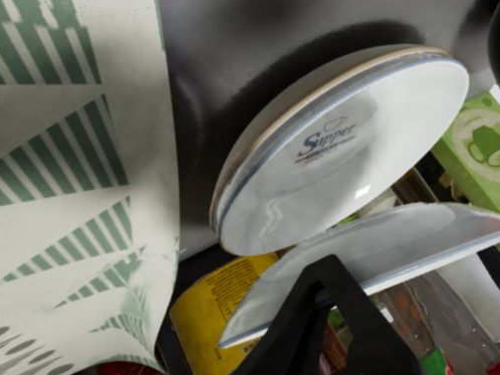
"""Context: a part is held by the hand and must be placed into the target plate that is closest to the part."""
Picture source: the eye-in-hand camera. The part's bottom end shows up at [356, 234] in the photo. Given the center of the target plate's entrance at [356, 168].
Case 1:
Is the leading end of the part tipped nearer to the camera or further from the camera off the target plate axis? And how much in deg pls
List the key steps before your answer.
If it were straight, the part would be seen about 79° from end-on
It's seen about 82° from end-on
Its tail end leans 82 - 79 = 3° further from the camera, so its leading end points nearer to the camera
Answer: 3 deg nearer
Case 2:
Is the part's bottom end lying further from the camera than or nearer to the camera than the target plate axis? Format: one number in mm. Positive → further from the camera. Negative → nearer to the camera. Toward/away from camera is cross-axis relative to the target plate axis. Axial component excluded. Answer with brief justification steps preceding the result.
Leading end at [356, 234], target plate at [356, 168]
Gap along the axis ≈ 41.5 mm
Pushed straight in, it lands at [318, 177]
Its miss has a component of 14.4 px nearer to the camera
Scale that way ≈ 0.51 px/mm
Offset = 14.4 / 0.51 = 28.2 mm
Answer: -28.2
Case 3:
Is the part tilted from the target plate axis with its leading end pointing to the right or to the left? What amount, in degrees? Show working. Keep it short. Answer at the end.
Leading end at [356, 234]
30 mm back along its center line: [375, 286]
If it were straight, that would be at [387, 279]
The difference has a component of 14.0 px to the left
At about 1.85 px/mm, that's 14.0 / 1.85 = 7.6 mm
Its tail end leans asin(7.6 / 30) = 15° that way, so its leading end points to the right
Answer: 15 deg right
